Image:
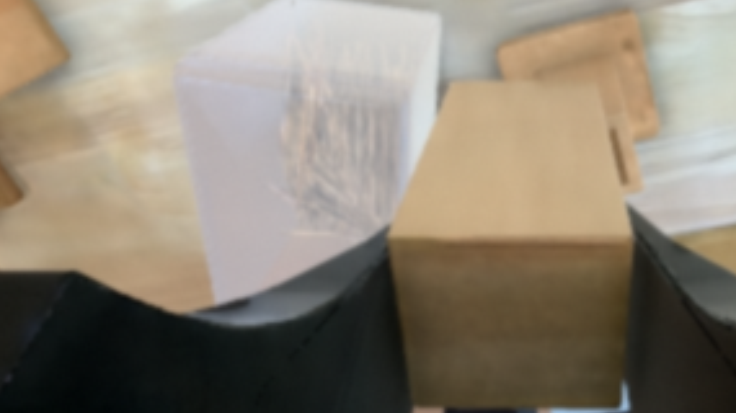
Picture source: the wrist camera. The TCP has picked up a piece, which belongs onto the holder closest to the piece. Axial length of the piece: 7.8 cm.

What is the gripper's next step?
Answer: Tilt the piece's tail end 5 degrees to the far side, pivoting on its leading end. Turn it 15 degrees counterclockwise, as seen from its tail end. Move the piece 19.8 mm right and 12.1 mm to the far side. Then push it straight on.
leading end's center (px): [524, 146]
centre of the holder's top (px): [588, 164]
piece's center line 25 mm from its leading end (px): [522, 187]
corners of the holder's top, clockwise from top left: [527, 135], [627, 112], [645, 192], [553, 212]
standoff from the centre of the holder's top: 7.7 mm
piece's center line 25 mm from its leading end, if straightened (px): [521, 194]
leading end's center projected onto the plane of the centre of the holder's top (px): [525, 134]
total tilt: 5 degrees
